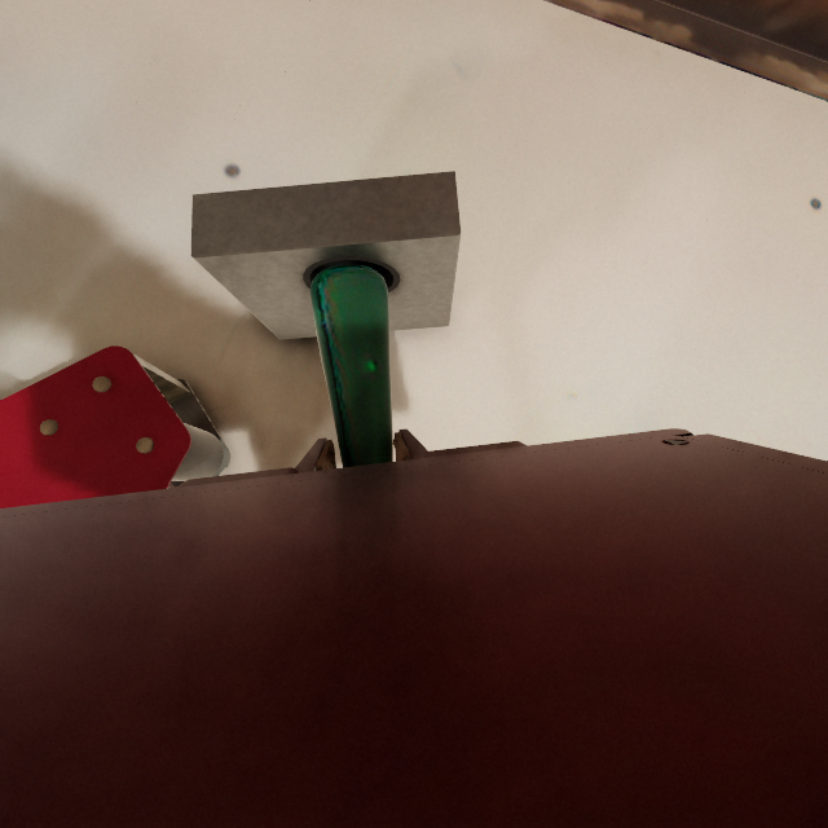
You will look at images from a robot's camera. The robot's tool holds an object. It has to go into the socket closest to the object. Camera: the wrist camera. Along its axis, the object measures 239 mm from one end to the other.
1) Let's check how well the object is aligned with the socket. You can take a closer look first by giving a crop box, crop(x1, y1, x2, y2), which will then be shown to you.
crop(160, 220, 500, 560)
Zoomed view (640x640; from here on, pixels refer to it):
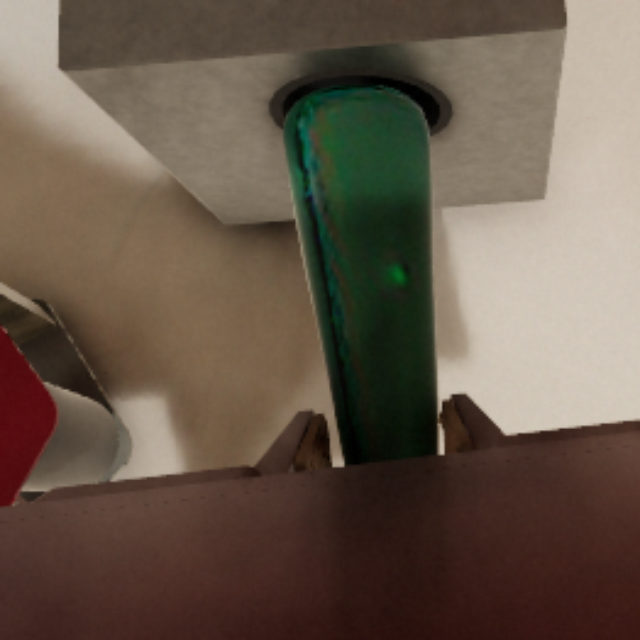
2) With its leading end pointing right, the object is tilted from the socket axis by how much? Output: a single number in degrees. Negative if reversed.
-3
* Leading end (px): [354, 110]
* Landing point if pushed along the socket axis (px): [354, 109]
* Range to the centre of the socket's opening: 18.2 cm
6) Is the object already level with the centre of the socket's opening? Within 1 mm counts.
Yes
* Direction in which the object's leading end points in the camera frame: [-0.13, -0.98, 0.16]
